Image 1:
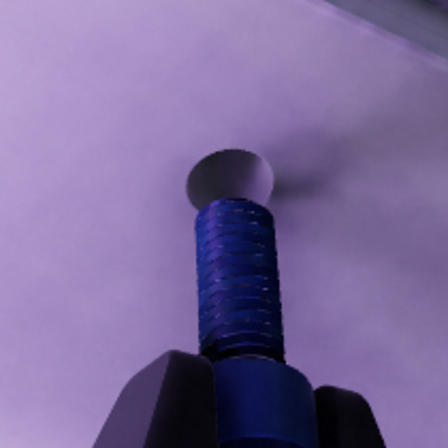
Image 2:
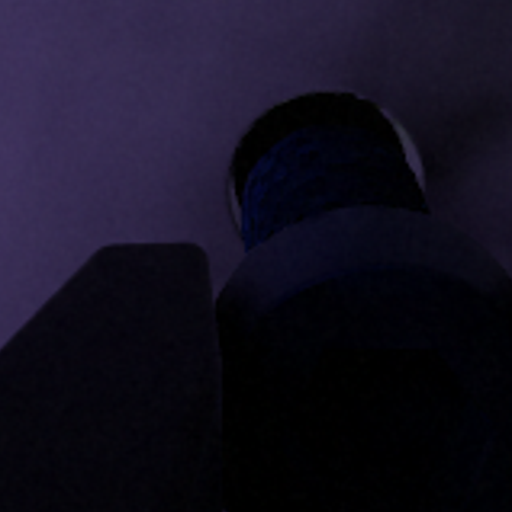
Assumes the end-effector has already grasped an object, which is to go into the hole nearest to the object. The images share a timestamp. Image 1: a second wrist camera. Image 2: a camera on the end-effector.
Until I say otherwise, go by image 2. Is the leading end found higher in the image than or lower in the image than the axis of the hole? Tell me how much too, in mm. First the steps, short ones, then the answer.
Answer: Leading end at (330, 207), hole at (326, 188)
Gap along the axis ≈ 5.3 mm
Pushed straight in, it lands at (327, 200)
Its miss has a component of 11.7 px toward the bottom of the picture
Scale that way ≈ 21.3 px/mm
Offset = 11.7 / 21.3 = 0.5 mm
So: 0.5 mm lower
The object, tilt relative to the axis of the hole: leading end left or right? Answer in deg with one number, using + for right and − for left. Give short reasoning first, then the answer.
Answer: Leading end at (330, 207)
20 mm back along its center line: (365, 350)
If it were straight, that would be at (342, 239)
The difference has a component of 23.0 px right
At about 26.31 px/mm, that's 23.0 / 26.31 = 0.9 mm
Its tail end leans asin(0.9 / 20) = 3° that way, so its leading end points left
So: -3
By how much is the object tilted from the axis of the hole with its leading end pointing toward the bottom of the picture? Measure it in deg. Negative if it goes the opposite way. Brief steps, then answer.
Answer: Leading end at (330, 207)
20 mm back along its center line: (365, 350)
If it were straight, that would be at (342, 239)
The difference has a component of 112.7 px toward the bottom of the picture
At about 26.16 px/mm, that's 112.7 / 26.16 = 4.3 mm
Its tail end leans asin(4.3 / 20) = 12° that way, so its leading end points toward the top of the picture
So: -12
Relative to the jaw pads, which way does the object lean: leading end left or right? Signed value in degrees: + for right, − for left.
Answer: 1
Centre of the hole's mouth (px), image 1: (230, 185)
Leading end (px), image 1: (234, 220)
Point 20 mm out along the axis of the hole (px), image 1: (256, 314)
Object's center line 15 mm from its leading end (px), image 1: (242, 343)
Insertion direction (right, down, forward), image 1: [-0.13, -0.62, 0.77]
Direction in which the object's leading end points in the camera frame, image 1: [-0.06, -0.77, 0.63]
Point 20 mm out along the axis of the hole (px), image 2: (338, 215)
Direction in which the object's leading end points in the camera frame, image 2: [-0.01, -0.19, 0.98]
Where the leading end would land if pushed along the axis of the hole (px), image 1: (228, 189)
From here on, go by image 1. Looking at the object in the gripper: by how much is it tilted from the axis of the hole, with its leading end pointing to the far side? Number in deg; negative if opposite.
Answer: -11
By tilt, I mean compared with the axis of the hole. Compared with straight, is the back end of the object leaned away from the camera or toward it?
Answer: Away from the camera
